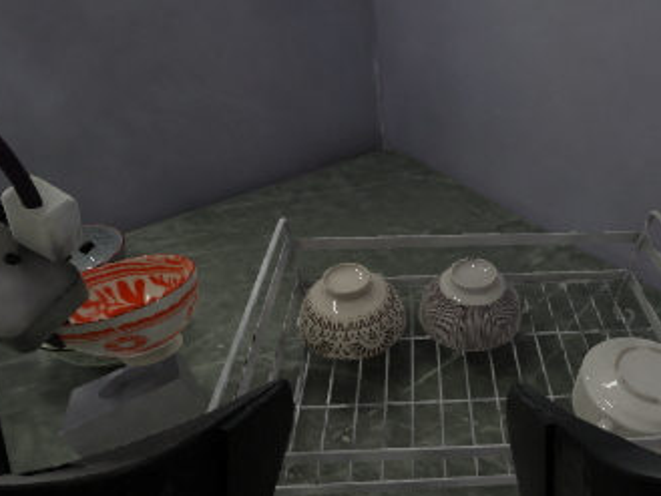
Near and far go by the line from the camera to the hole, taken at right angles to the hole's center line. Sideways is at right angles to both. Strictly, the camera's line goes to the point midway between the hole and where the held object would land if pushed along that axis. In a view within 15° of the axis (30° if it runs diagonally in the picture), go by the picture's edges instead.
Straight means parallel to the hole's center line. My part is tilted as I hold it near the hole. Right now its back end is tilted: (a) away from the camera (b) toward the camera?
b
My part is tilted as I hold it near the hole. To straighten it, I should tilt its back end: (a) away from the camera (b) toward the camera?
a
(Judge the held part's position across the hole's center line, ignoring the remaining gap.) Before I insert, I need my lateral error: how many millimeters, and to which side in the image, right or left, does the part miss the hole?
27.7 mm, right
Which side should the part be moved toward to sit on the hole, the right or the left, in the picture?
left
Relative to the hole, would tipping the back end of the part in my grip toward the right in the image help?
No
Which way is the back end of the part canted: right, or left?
It's canted right.
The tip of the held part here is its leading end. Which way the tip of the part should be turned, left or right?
It should be turned to the right.
